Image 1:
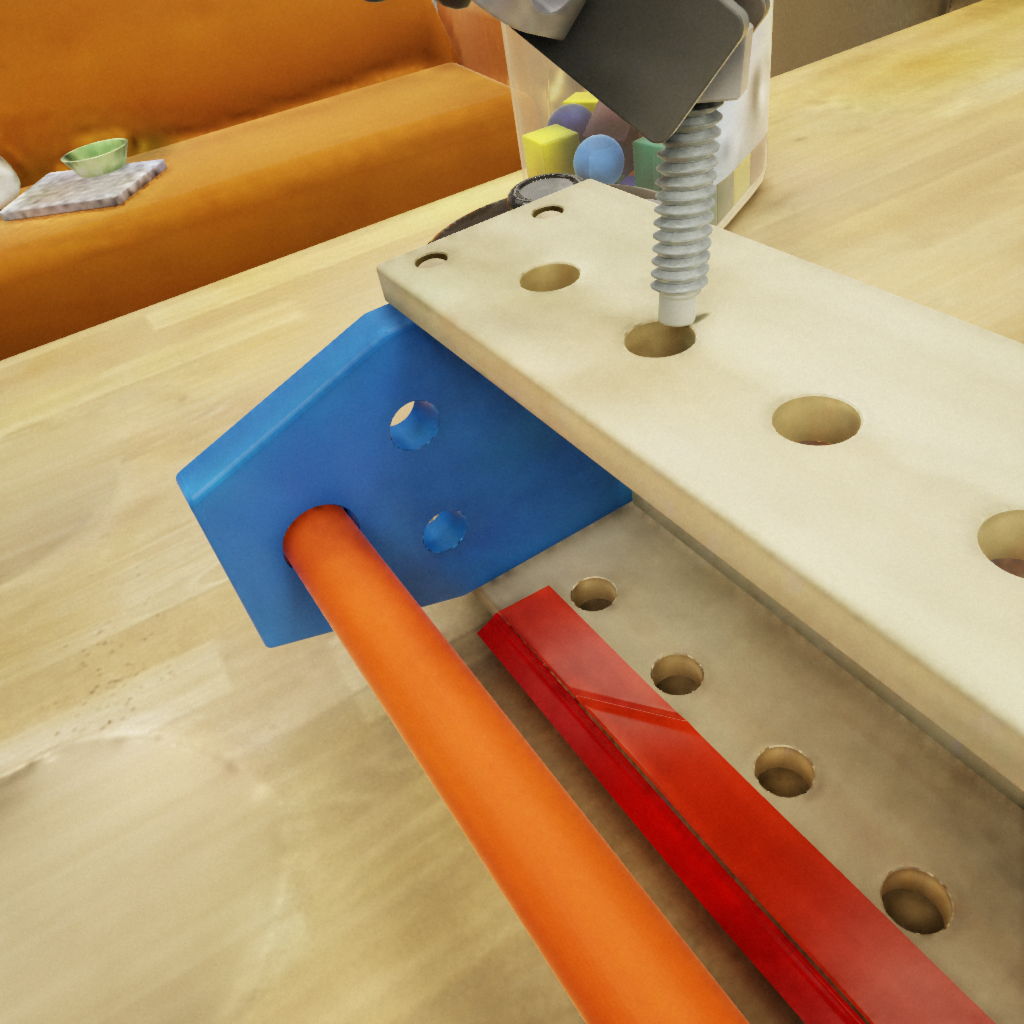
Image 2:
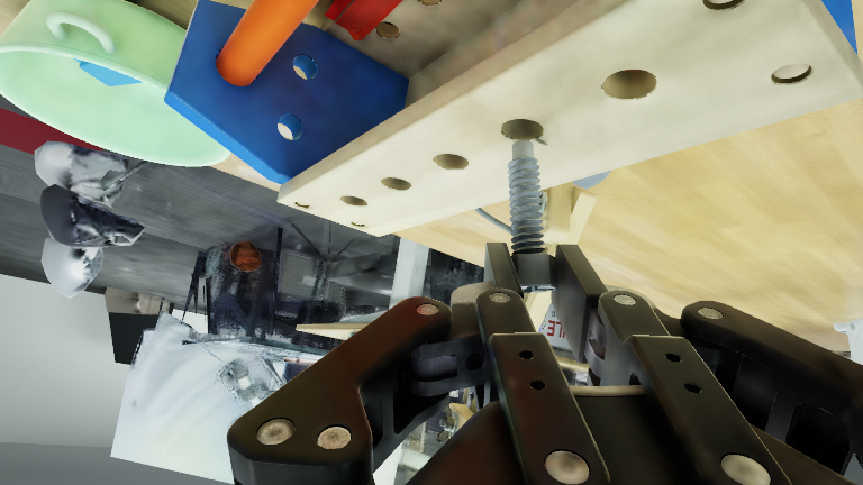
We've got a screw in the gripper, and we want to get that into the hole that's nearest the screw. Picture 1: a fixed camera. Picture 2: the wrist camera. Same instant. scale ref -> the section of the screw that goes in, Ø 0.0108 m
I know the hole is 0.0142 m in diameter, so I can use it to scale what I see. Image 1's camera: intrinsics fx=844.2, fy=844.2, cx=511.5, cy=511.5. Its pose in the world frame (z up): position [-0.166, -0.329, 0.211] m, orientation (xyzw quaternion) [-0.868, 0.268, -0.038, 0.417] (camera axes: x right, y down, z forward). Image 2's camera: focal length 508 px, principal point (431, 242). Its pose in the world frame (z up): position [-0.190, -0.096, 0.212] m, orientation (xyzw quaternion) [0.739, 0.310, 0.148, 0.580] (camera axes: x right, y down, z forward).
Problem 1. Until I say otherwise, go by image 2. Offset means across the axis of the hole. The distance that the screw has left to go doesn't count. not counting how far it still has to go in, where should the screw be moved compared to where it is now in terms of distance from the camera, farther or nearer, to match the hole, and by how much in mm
nearer, 3 mm
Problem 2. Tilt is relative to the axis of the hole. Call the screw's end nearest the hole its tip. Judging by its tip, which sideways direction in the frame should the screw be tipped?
Right
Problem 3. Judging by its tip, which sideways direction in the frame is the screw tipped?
Left
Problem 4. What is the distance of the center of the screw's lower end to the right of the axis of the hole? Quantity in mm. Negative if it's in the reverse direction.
1
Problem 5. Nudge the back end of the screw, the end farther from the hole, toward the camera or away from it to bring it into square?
Toward the camera
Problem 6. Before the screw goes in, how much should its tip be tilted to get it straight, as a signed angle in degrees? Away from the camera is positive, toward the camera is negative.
+5°
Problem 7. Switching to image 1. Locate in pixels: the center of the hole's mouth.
(659, 337)
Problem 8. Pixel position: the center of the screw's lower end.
(676, 320)
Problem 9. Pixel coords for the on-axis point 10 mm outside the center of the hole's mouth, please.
(657, 293)
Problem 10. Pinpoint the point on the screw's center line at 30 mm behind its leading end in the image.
(687, 162)
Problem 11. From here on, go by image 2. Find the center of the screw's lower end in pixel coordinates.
(522, 144)
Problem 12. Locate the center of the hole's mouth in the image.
(522, 130)
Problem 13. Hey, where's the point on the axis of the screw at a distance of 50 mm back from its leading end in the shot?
(529, 285)
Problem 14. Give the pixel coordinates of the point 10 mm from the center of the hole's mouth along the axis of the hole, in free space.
(519, 156)
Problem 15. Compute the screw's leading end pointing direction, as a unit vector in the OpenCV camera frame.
[-0.01, -0.97, 0.22]
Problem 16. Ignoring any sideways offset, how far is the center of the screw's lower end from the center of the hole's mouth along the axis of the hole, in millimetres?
3 mm
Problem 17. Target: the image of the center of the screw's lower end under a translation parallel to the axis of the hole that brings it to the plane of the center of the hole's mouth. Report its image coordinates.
(523, 135)
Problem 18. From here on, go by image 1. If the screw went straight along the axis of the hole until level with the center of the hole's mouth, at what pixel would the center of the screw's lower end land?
(676, 336)
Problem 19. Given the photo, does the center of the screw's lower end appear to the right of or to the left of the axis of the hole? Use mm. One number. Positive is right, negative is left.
3
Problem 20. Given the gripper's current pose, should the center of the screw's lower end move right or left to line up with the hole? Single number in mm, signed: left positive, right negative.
3
